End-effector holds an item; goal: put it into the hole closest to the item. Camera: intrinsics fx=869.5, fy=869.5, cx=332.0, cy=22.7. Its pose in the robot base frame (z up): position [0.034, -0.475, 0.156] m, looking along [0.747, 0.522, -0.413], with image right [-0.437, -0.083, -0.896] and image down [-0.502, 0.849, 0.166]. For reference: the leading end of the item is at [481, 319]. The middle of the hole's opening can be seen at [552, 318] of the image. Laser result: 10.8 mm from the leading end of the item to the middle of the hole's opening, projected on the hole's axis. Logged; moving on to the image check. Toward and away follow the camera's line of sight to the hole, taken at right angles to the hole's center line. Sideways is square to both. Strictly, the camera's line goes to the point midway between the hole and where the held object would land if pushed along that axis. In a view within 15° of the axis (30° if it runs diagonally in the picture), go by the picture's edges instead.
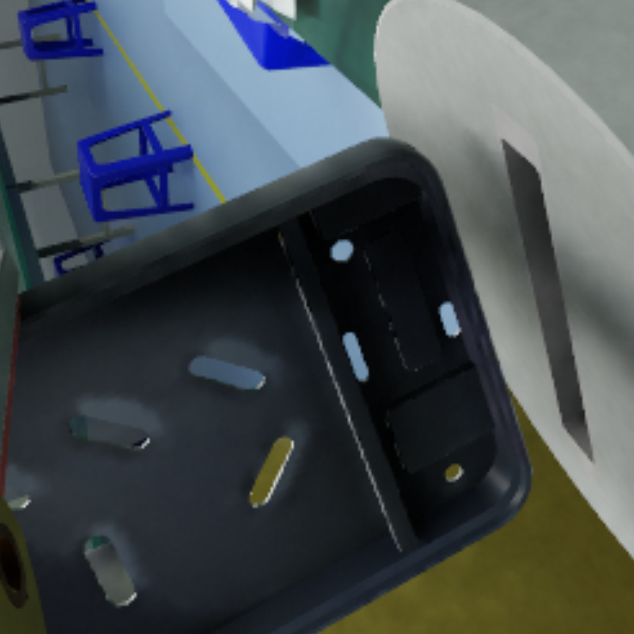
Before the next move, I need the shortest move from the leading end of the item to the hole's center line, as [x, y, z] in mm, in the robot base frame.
[-5.0, 2.5, -0.8]
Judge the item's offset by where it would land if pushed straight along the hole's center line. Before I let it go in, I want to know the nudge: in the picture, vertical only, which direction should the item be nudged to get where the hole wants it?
Down
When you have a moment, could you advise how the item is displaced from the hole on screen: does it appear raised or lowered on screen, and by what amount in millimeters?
Raised, 5.7 mm
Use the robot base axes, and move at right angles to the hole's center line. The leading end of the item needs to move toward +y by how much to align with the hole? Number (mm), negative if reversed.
+2.5
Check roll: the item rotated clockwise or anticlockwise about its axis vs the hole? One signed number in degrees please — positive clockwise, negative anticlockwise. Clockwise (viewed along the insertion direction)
-15
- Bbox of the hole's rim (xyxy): [500, 135, 595, 466]
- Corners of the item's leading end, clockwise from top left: [416, 139], [437, 155], [541, 487], [518, 457]
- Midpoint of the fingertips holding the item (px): [51, 492]
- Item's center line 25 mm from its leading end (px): [347, 387]
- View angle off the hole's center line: 74°
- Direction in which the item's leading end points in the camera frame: [0.90, -0.37, 0.22]
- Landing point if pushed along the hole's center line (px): [533, 288]
